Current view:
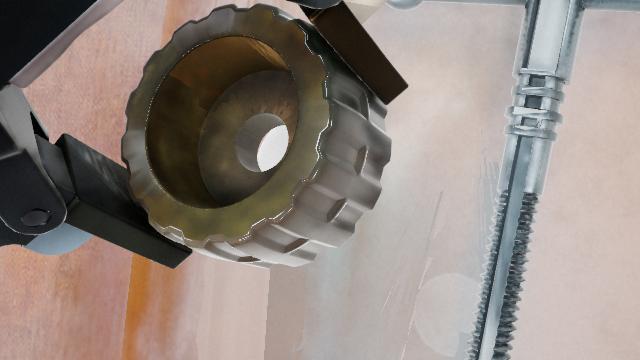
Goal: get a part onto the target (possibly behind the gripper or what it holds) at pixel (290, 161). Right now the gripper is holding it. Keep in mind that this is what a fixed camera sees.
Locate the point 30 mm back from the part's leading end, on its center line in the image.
(221, 122)

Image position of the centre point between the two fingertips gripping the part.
(282, 165)

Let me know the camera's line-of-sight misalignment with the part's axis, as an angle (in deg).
31.7 degrees

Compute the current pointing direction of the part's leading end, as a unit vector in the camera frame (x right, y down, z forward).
[0.42, 0.20, 0.88]

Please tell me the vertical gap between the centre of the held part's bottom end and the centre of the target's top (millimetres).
9.1 mm

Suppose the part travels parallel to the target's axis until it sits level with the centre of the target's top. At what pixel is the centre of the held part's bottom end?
(298, 158)

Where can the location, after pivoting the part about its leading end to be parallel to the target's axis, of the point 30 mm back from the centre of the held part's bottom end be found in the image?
(224, 132)

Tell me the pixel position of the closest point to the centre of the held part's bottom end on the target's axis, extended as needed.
(275, 156)

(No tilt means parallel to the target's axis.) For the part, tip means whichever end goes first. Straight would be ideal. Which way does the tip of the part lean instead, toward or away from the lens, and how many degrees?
Toward the lens, 3.3°

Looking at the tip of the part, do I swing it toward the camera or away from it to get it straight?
Away

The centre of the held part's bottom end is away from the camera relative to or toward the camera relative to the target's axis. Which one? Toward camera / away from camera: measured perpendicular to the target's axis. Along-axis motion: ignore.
toward

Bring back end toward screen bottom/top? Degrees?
Toward screen bottom, 3.6°

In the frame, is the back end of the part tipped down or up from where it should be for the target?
up

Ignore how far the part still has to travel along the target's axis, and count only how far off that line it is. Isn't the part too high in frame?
Yes

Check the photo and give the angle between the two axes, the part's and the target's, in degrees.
4.9 degrees
